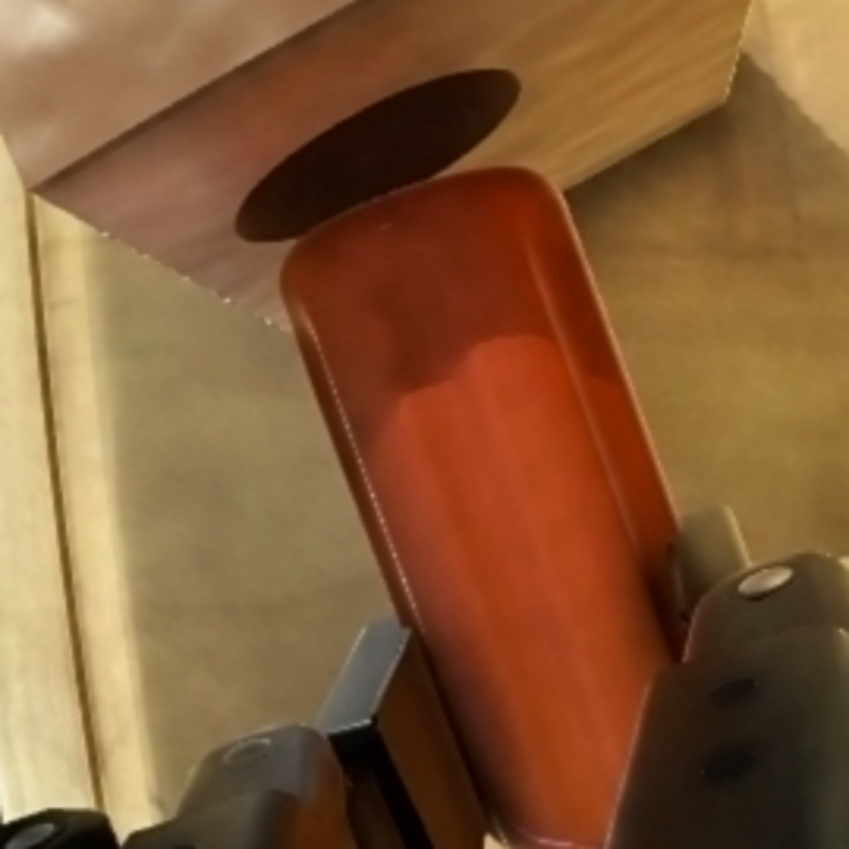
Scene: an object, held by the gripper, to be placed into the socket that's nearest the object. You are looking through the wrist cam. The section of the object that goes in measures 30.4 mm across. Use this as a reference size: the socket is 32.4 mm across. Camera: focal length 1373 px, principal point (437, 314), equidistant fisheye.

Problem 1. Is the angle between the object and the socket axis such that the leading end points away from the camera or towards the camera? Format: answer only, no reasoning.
Towards
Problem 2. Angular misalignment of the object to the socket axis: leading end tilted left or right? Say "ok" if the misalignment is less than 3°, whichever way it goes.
Right
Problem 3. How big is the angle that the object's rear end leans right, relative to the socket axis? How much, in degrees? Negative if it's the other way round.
-9
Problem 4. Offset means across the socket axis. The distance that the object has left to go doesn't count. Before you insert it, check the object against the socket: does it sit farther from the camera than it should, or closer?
Farther
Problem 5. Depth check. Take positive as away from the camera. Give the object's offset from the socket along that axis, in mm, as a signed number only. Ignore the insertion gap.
+3
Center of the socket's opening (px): (379, 159)
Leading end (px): (405, 206)
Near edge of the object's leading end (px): (392, 185)
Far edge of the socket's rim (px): (400, 197)
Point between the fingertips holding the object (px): (573, 640)
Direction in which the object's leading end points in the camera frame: [-0.33, -0.94, 0.08]
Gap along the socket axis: 5 mm
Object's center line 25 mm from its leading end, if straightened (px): (523, 421)
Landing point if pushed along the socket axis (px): (384, 167)
